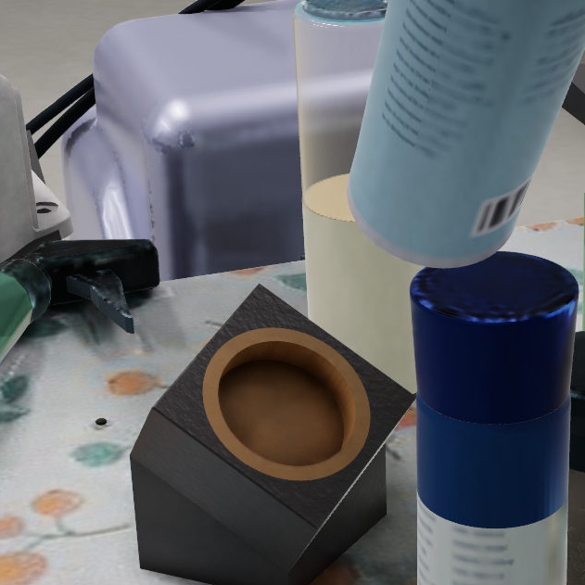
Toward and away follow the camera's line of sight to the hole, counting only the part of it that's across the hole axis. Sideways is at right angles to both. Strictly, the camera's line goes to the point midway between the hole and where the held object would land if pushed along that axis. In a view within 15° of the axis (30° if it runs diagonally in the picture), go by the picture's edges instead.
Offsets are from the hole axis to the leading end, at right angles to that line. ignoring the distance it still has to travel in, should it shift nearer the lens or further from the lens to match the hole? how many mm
further from the lens, 18 mm
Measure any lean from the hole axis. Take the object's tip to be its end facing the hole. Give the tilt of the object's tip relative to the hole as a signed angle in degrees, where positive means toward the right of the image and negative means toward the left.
+9.2°
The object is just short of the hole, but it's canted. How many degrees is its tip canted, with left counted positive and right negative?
-9.2°
